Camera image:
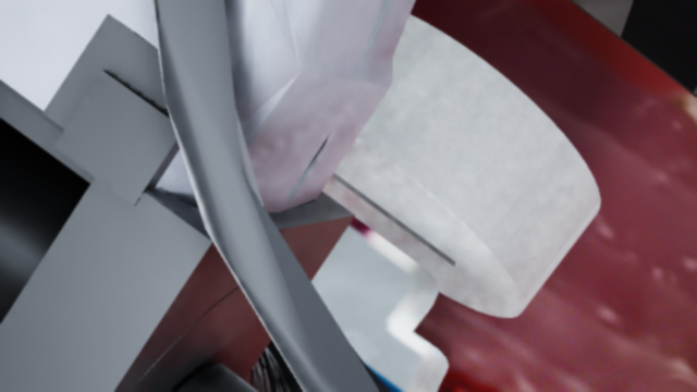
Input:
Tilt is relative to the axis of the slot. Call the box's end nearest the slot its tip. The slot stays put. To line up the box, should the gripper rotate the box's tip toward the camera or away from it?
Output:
Rotate the tip 6° away from the camera.

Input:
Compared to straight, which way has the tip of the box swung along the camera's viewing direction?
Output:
Toward the camera

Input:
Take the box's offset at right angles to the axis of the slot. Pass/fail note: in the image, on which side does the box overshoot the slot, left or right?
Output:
Right

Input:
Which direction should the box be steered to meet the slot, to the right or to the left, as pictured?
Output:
It should be steered to the left.
